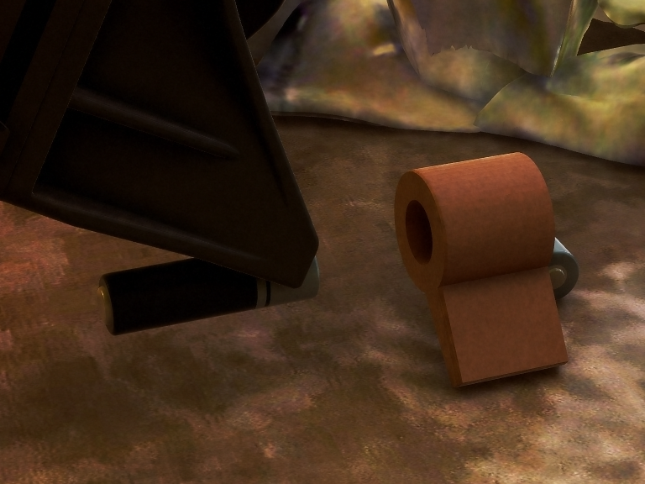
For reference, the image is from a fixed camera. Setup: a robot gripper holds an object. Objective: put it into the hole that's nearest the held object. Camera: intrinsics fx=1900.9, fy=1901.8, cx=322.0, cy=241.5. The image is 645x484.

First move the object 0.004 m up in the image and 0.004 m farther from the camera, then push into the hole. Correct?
No. That move goes the wrong way. Shift the object 0.004 m up in the image and 0.004 m closer to the camera. Then guide it straight in.
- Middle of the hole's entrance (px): [418, 232]
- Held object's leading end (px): [314, 266]
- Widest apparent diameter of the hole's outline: 66 px
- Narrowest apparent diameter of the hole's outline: 25 px
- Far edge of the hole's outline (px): [406, 234]
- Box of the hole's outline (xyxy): [405, 199, 432, 265]
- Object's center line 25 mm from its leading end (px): [211, 286]
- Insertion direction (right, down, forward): [0.93, -0.16, 0.33]
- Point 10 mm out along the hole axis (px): [379, 239]
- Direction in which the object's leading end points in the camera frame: [0.93, -0.17, 0.31]
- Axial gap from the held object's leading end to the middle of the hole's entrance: 0.025 m
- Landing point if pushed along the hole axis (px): [414, 248]
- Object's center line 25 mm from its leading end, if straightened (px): [211, 285]
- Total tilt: 1 degree
